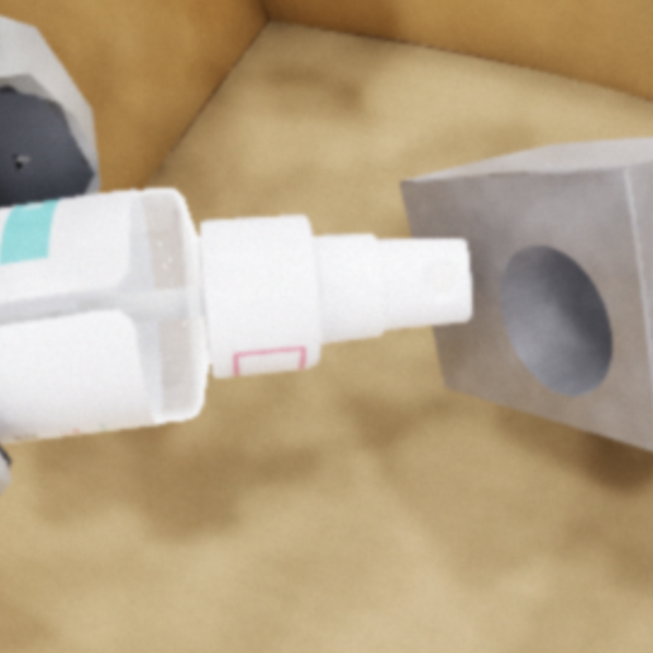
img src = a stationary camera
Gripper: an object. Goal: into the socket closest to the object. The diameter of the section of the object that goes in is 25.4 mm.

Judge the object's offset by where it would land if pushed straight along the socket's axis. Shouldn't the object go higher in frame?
No

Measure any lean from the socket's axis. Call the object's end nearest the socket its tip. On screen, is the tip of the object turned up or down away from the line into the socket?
down

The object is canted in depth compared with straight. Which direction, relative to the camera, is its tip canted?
Toward the camera

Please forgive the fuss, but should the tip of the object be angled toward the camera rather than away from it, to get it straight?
No

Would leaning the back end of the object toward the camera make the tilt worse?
No

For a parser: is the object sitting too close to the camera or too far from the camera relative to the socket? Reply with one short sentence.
It is too far from the camera.

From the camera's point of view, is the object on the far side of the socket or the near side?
The far side
